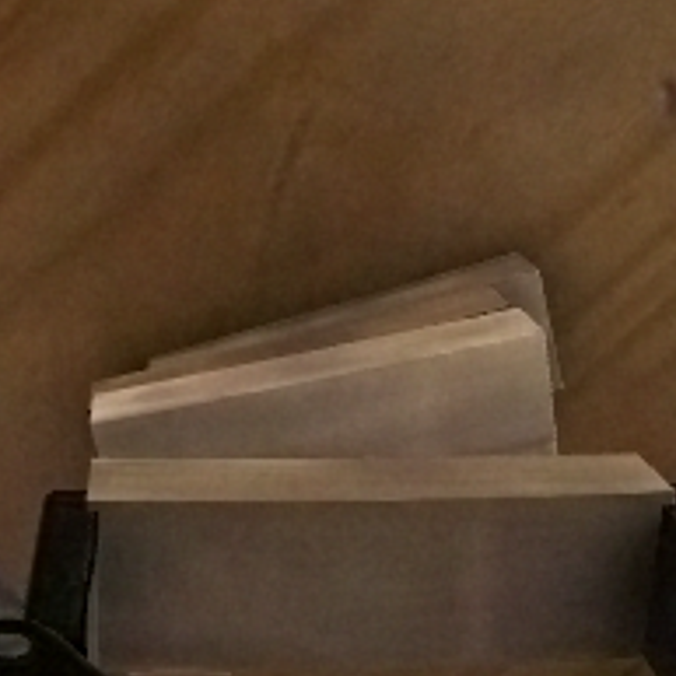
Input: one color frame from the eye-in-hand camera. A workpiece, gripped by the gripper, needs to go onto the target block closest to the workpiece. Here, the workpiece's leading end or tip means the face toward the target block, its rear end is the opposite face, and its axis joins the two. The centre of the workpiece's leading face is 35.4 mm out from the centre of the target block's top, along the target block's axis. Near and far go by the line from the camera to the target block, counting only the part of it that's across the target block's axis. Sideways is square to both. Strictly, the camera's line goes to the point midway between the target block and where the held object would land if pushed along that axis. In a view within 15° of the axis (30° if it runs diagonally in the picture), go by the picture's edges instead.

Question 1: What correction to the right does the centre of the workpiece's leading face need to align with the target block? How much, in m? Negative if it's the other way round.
-0.0002

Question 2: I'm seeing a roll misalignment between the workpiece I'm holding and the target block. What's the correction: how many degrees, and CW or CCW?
12° CCW

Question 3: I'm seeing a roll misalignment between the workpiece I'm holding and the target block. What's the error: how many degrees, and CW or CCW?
12° CW

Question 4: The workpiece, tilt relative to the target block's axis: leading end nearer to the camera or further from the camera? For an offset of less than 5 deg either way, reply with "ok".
ok

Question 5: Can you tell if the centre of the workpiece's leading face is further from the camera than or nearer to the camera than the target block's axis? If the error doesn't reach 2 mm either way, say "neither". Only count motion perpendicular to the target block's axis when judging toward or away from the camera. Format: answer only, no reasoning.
neither
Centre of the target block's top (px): (332, 447)
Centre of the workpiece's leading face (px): (368, 541)
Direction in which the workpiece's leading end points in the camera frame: [-0.01, -0.22, 0.98]
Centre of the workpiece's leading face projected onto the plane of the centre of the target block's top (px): (332, 446)
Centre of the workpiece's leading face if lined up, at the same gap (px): (367, 542)
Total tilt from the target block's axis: 2 deg
